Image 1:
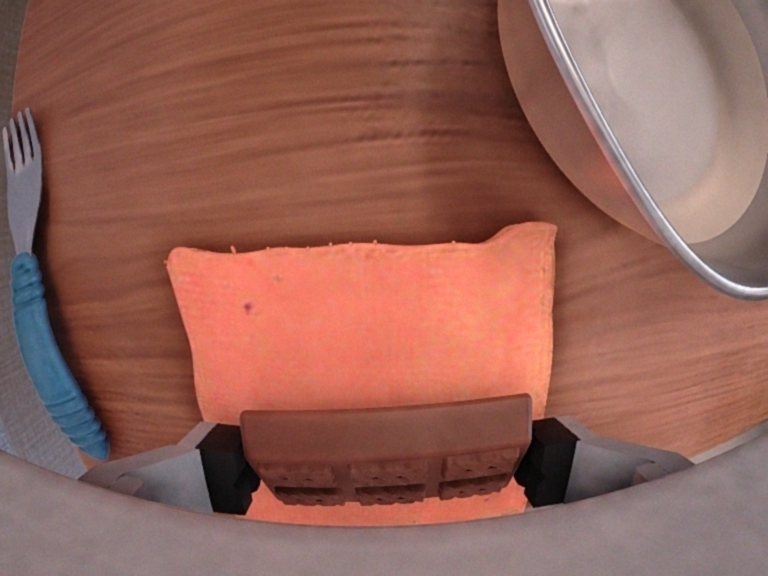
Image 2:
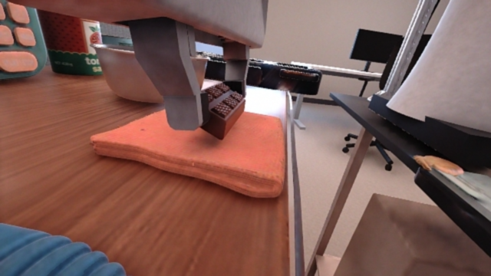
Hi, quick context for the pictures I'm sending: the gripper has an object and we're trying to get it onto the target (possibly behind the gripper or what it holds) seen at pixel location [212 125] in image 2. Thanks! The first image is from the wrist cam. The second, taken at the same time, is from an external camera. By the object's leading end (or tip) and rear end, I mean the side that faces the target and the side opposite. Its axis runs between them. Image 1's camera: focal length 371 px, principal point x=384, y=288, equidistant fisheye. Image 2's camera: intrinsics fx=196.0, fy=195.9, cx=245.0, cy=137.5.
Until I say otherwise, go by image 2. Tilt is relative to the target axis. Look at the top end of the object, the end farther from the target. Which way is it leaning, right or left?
Right

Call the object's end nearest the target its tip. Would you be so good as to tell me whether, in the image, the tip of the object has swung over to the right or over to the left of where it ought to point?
It has swung 22° over to the left.

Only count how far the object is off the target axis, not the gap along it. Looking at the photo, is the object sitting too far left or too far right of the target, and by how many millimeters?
Too far right, 1.1 mm

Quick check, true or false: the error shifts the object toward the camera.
False

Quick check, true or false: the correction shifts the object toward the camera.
True

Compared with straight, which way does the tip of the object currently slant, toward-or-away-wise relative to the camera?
Away from the camera

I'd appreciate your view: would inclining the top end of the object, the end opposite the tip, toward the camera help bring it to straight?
No
